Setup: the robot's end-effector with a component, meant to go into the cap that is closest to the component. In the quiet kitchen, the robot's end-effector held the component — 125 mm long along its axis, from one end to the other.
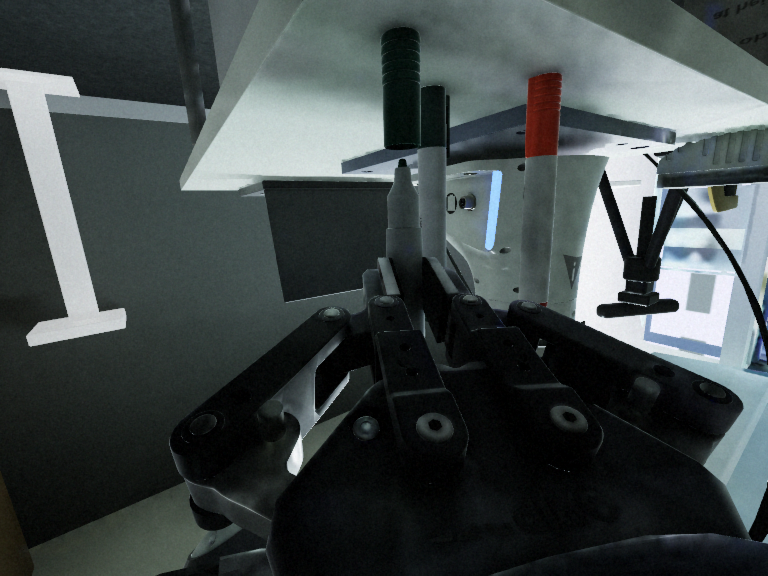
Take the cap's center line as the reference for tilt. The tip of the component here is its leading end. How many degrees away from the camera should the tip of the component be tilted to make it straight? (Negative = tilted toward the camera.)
-4°
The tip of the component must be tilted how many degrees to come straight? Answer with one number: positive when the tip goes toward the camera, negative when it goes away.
+4°
